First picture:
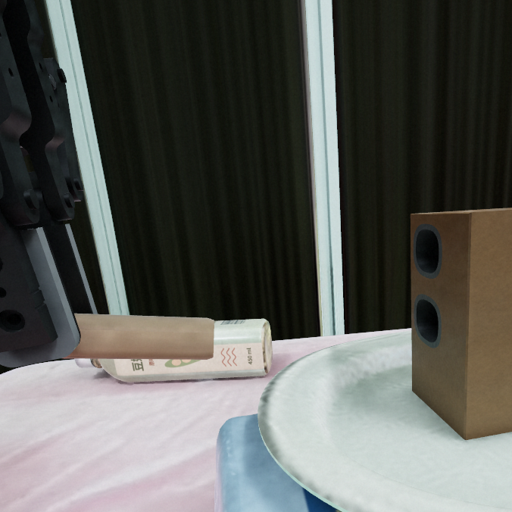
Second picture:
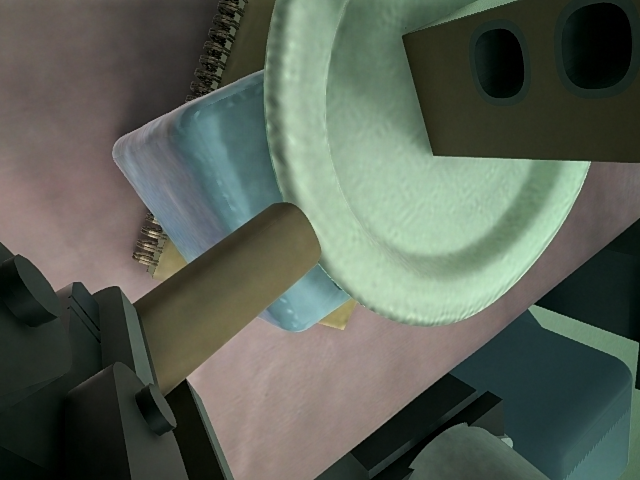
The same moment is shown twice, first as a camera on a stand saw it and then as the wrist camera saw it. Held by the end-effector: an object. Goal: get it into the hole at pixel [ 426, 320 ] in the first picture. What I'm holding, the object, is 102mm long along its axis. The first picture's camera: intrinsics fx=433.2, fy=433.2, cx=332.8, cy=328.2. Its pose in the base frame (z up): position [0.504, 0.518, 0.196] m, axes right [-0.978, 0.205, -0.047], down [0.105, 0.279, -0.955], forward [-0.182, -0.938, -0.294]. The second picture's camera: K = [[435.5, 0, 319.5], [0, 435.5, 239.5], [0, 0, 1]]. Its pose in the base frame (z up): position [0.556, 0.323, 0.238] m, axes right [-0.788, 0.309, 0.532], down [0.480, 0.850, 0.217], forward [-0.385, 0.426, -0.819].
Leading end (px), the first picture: (213, 338)
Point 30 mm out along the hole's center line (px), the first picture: (358, 328)
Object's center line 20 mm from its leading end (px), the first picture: (153, 337)
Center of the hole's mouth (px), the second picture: (498, 65)
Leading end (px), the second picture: (299, 230)
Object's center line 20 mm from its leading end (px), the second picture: (236, 280)
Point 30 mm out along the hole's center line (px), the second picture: (433, 101)
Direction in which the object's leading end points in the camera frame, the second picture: [0.67, -0.56, 0.48]
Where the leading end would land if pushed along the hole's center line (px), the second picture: (518, 94)
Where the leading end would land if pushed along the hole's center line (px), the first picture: (437, 313)
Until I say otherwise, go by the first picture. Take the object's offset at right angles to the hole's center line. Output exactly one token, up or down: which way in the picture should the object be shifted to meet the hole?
down
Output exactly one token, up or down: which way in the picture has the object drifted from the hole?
up
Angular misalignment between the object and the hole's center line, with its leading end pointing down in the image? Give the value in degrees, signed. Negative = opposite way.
8
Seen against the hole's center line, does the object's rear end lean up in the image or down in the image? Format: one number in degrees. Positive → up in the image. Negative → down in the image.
8
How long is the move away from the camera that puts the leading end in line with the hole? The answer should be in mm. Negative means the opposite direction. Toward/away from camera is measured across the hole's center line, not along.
11.1
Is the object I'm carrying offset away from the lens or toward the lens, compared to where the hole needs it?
It's offset toward the lens.
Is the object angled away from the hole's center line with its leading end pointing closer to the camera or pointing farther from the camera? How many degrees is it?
5 deg farther
